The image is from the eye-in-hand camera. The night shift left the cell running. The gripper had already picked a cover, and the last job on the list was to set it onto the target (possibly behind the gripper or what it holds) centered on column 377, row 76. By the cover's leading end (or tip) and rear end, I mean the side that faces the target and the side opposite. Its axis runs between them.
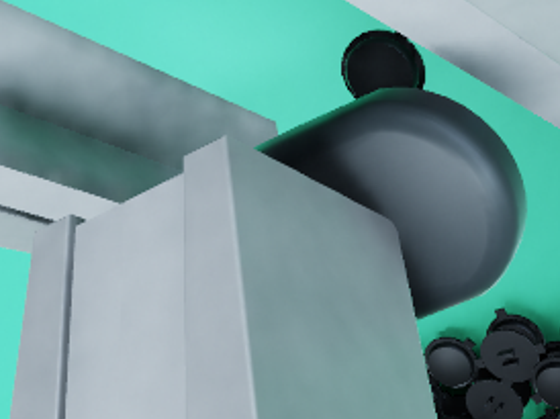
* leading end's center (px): [312, 236]
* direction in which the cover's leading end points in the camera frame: [0.42, -0.27, 0.87]
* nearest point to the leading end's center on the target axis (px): [259, 214]
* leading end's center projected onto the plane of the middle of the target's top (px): [419, 91]
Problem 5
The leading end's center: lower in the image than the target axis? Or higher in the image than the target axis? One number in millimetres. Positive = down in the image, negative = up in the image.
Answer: 1.2
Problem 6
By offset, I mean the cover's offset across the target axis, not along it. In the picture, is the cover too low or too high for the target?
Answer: It's too low in the picture.
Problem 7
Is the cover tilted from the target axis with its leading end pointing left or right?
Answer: right
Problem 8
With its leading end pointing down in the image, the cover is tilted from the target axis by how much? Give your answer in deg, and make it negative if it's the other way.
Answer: 0
